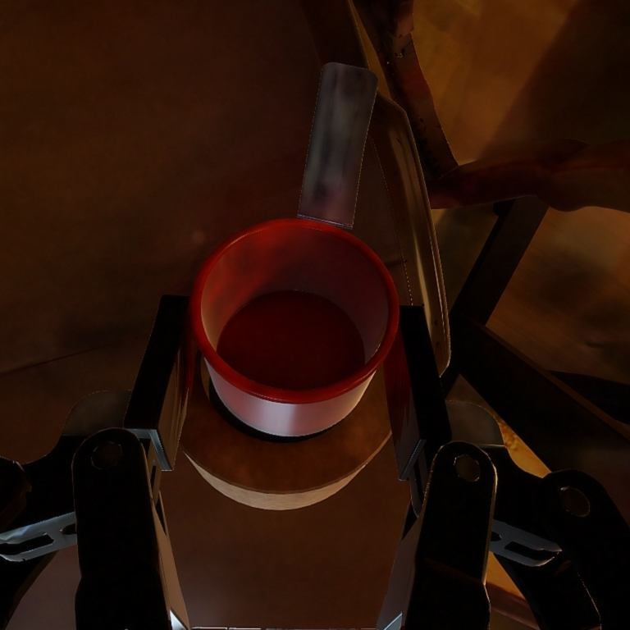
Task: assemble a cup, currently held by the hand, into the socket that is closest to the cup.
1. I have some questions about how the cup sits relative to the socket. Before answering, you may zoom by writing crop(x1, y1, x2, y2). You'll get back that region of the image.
crop(50, 200, 400, 550)
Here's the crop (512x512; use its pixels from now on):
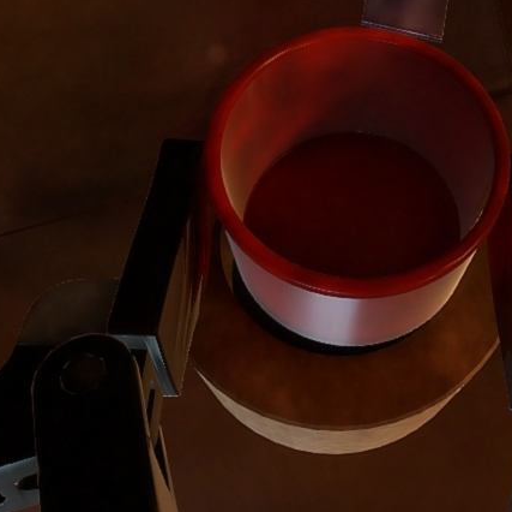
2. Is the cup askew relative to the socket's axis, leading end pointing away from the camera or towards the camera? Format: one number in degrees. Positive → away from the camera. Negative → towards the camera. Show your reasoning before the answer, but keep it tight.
Leading end at [352, 230]
30 mm back along its center line: [358, 161]
If it were straight, that would be at [359, 163]
The difference has a component of 2.4 px away from the camera
At about 5.07 px/mm, that's 2.4 / 5.07 = 0.5 mm
Its tail end leans asin(0.5 / 30) = 1° that way, so its leading end points towards the camera
Answer: -1
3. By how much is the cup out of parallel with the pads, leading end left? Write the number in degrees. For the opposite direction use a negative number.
0
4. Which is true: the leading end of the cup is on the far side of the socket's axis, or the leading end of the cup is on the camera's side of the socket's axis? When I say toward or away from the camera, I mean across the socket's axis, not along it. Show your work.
Leading end at [352, 230], socket at [342, 234]
Gap along the axis ≈ 0.9 mm
Pushed straight in, it lands at [352, 231]
Its miss has a component of 4.0 px away from the camera
Scale that way ≈ 4.37 px/mm
Offset = 4.0 / 4.37 = 0.9 mm
Answer: Far side
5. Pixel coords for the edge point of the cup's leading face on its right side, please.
[468, 239]
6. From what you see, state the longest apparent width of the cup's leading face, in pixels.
234 px
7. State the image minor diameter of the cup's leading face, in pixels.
216 px
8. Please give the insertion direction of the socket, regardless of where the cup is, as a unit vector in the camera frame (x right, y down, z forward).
[-0.08, 0.46, 0.88]
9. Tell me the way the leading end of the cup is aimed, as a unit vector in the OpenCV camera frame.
[-0.08, 0.48, 0.88]
